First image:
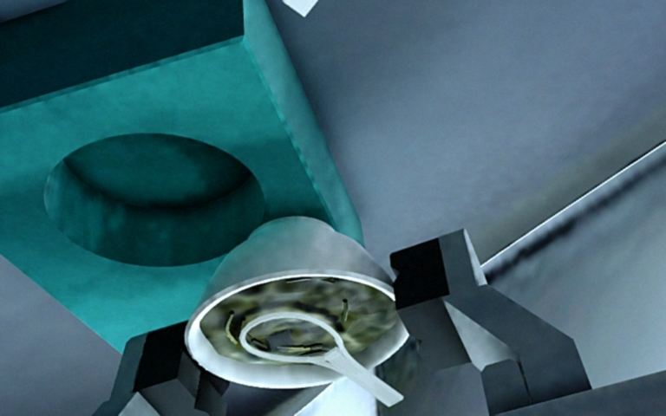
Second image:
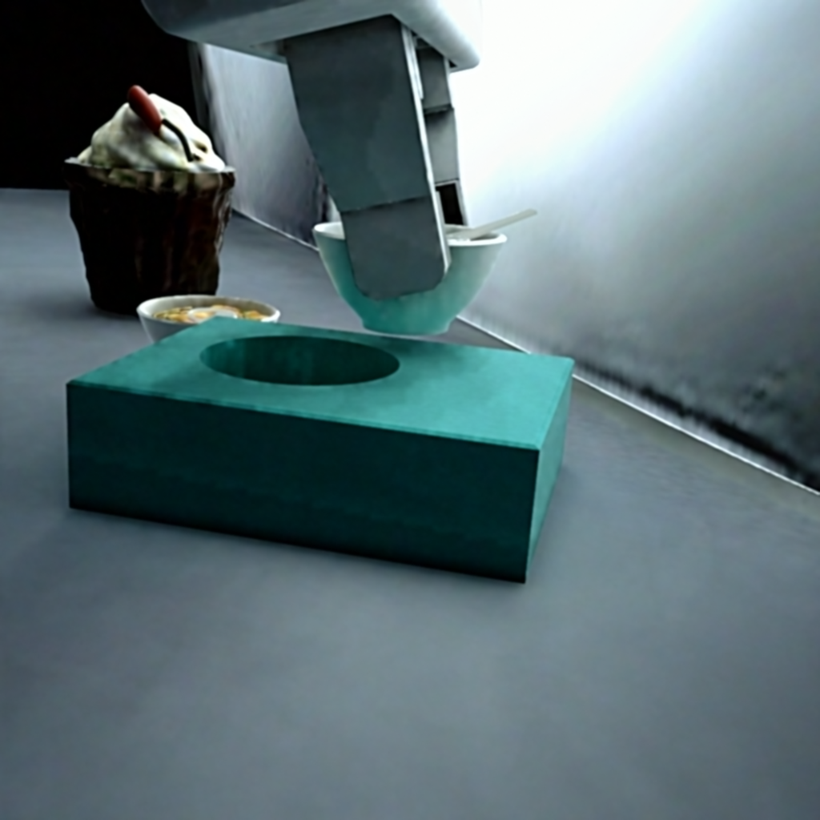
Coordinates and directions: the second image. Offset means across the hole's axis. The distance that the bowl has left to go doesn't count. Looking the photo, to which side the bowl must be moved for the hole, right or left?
Left
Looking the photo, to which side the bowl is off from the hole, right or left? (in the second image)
Right
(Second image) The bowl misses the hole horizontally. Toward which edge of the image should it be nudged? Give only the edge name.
left
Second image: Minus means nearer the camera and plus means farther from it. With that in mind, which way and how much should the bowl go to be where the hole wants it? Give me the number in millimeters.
-16.7 mm
